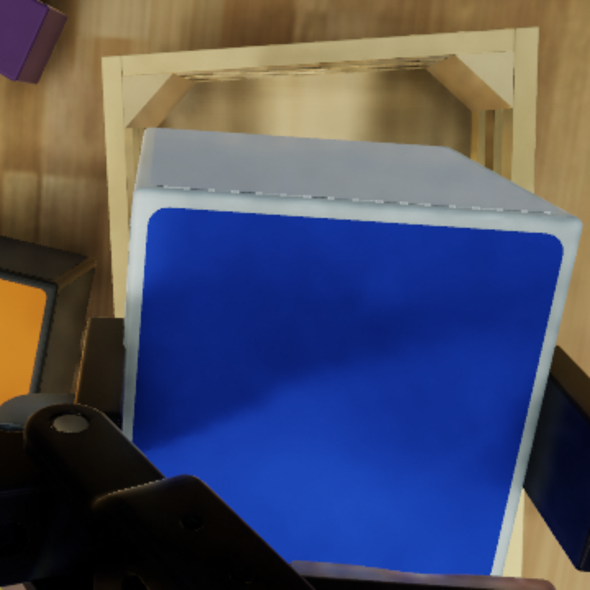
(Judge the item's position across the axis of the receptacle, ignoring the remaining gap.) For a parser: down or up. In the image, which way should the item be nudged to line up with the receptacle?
down
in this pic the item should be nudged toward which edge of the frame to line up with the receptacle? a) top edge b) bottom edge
b
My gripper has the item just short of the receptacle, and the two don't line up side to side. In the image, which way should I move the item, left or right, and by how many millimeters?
Right, 9.1 mm
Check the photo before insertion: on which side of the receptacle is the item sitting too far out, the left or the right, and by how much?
The left, 9.1 mm
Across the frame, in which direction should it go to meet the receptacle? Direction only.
right
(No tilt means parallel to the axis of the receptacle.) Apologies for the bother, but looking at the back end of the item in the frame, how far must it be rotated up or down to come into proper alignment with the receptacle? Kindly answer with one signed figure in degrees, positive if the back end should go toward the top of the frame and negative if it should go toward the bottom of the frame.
+7.8°
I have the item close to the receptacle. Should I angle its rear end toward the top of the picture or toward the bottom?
Top
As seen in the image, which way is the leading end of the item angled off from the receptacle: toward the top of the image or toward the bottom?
top
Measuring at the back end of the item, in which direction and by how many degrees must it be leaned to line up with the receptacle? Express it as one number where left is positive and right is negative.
+8.2°
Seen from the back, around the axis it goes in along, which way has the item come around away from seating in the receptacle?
Clockwise
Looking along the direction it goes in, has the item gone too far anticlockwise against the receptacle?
No
